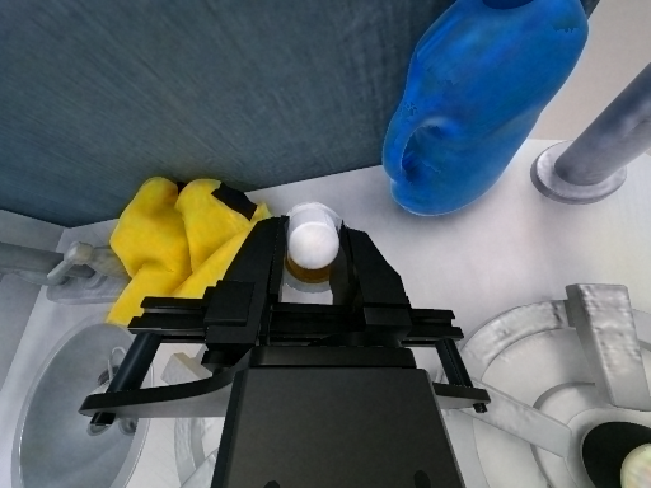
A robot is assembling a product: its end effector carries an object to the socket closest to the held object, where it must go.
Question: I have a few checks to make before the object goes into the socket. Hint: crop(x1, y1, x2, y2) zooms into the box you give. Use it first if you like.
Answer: crop(200, 140, 380, 320)
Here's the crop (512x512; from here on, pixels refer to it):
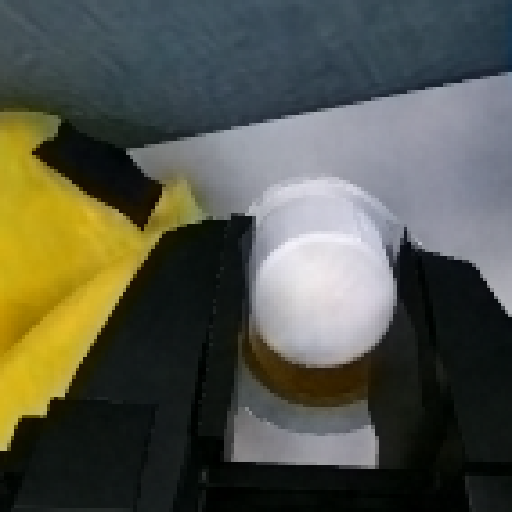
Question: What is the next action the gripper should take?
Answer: Tilt the object's back end 6° toward the camera, pivoting on its leading end. Shift the object 14.3 mm away from the camera. Then push it straight in.
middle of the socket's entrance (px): (326, 325)
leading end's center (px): (314, 249)
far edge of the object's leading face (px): (325, 318)
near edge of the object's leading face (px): (301, 174)
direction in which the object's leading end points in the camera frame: [-0.12, -0.38, 0.92]
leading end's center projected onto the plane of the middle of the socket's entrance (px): (313, 247)
